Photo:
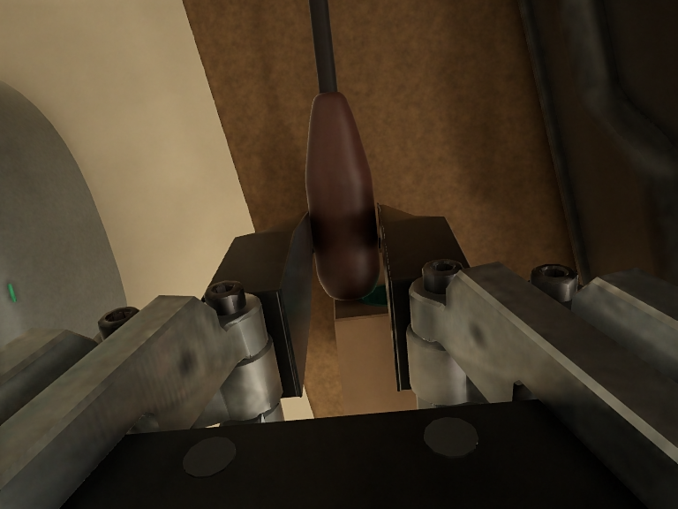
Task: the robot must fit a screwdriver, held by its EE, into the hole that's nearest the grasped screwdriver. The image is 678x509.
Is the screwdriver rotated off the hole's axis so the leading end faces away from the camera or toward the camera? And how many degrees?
Away, 4°

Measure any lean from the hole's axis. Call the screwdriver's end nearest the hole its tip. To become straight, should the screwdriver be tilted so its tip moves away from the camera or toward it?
It should be tilted so its tip moves toward the camera.

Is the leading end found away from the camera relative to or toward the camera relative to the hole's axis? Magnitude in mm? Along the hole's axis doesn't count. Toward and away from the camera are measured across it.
Away, 1 mm

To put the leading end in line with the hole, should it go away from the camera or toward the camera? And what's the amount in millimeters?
Toward, 1 mm

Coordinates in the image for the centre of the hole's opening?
(402, 292)

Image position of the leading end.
(351, 294)

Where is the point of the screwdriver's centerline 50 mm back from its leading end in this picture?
(329, 101)

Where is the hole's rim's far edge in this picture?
(399, 283)

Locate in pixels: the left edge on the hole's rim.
(361, 296)

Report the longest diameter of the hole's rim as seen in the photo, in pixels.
83 px

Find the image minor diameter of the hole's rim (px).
22 px

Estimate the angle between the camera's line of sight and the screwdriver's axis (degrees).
72°

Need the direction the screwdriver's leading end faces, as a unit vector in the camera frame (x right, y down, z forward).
[0.11, 0.97, 0.24]

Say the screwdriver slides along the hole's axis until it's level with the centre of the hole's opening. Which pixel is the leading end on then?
(351, 296)
